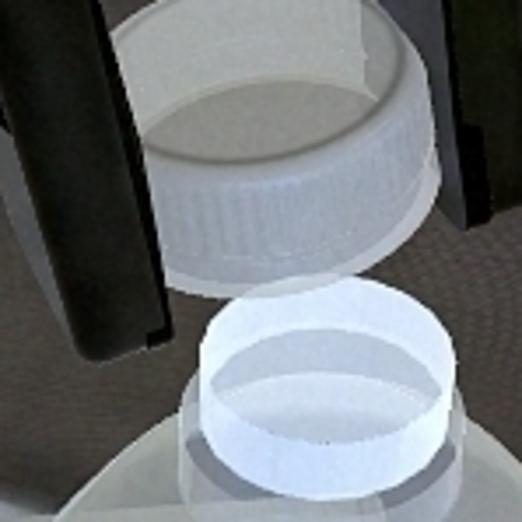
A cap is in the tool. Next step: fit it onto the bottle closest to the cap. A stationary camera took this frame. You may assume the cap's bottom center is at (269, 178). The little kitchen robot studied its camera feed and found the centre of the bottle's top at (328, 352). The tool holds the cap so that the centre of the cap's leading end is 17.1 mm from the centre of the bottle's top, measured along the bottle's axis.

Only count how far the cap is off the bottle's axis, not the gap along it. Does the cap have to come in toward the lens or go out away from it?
in
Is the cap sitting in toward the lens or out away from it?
out
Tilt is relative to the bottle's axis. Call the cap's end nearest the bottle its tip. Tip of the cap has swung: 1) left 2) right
2
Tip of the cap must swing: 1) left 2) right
1
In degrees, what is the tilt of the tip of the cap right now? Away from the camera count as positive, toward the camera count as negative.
+5°
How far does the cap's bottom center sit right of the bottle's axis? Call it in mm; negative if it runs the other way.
-5.6
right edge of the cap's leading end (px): (441, 167)
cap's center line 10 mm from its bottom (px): (253, 79)
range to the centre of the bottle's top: 14.7 cm
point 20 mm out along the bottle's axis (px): (340, 162)
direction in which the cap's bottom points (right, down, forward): [0.03, 0.77, 0.64]
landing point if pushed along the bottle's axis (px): (263, 339)
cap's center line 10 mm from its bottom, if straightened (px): (272, 73)
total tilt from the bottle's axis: 10°
